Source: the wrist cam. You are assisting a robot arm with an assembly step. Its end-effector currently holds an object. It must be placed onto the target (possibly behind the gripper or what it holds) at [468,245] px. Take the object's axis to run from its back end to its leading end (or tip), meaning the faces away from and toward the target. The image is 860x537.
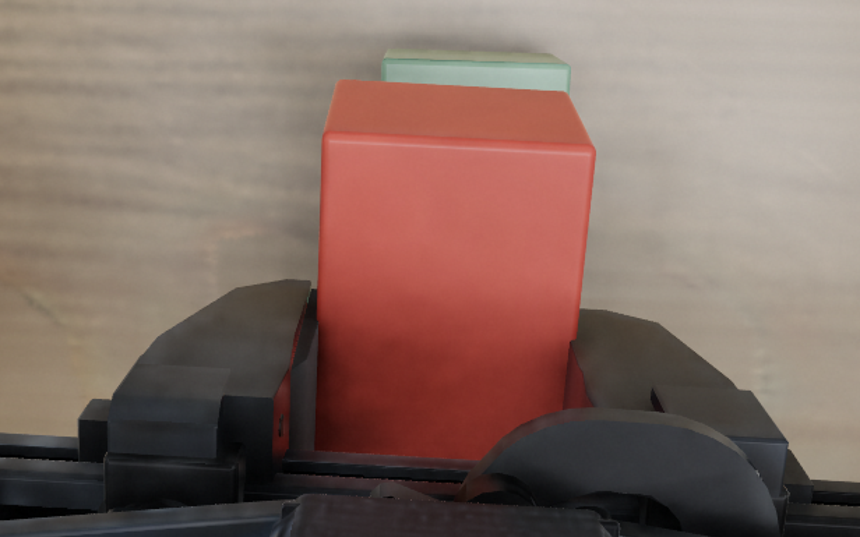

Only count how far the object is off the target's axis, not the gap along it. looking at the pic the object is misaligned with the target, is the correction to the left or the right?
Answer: to the right
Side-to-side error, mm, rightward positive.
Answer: -5.4 mm
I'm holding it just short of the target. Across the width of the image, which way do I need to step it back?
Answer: To the right.
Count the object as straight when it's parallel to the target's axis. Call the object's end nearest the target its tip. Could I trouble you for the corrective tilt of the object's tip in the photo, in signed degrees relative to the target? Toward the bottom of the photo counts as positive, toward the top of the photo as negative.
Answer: +7°
